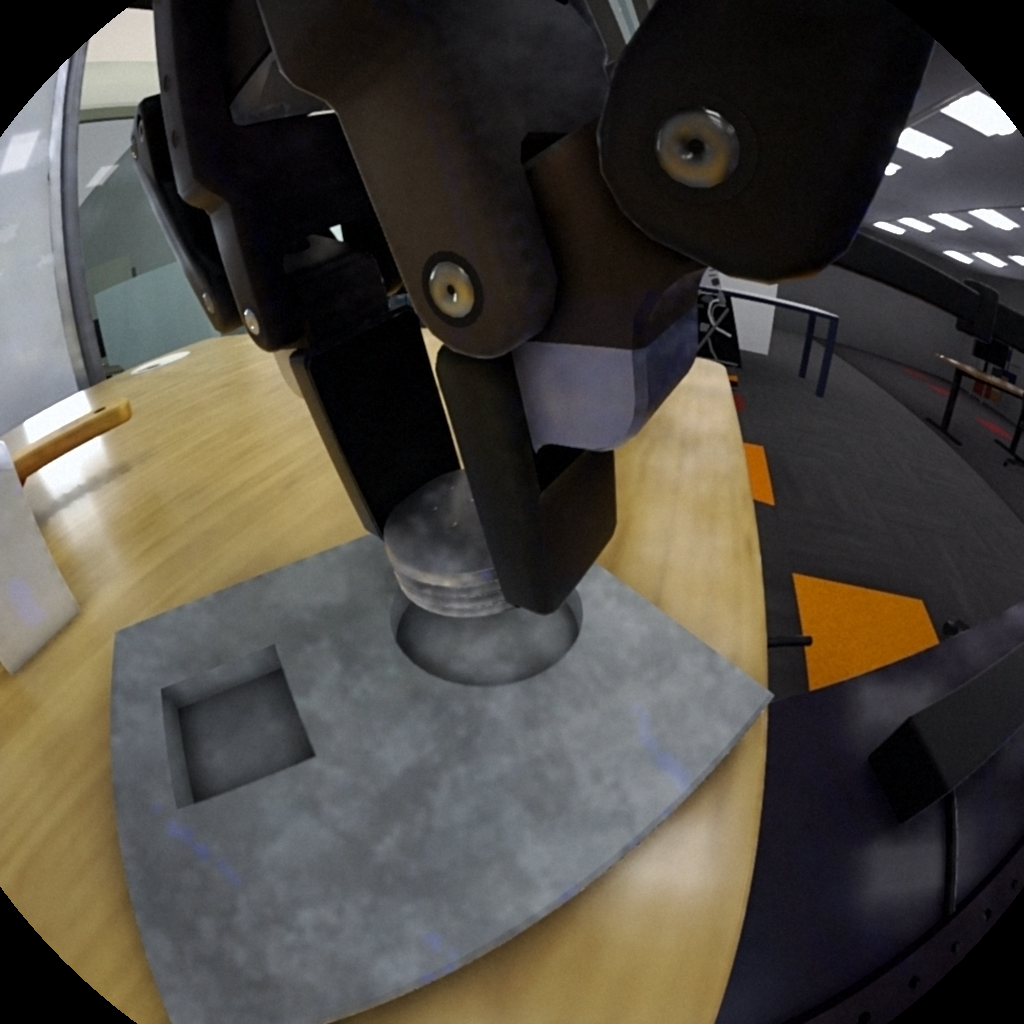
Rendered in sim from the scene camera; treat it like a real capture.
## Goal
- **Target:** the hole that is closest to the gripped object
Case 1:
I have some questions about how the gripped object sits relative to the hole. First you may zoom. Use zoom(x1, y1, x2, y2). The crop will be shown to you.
zoom(420, 400, 800, 780)
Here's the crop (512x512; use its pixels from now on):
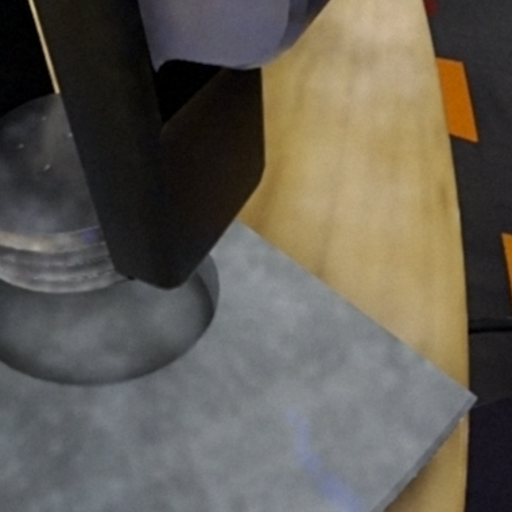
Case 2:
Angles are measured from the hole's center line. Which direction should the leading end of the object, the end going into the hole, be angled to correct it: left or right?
left
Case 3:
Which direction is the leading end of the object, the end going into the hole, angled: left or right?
right
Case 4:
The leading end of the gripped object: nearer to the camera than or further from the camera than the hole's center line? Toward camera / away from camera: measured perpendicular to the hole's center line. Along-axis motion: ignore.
Further
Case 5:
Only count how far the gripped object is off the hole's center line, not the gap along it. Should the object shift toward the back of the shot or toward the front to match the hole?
Toward the front
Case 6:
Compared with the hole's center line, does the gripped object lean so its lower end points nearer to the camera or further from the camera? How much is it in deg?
1° further
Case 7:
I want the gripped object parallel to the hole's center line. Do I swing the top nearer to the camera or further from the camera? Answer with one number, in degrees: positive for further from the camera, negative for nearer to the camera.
1
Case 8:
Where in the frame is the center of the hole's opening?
(89, 277)
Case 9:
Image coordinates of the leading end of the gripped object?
(83, 203)
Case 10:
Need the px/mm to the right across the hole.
7.2
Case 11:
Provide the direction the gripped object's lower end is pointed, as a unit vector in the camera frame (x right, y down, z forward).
[0.13, 0.81, 0.57]
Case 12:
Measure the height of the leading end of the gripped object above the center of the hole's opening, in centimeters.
1.18
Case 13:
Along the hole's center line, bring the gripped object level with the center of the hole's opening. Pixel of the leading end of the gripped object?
(86, 268)
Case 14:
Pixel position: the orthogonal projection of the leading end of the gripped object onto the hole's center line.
(86, 212)
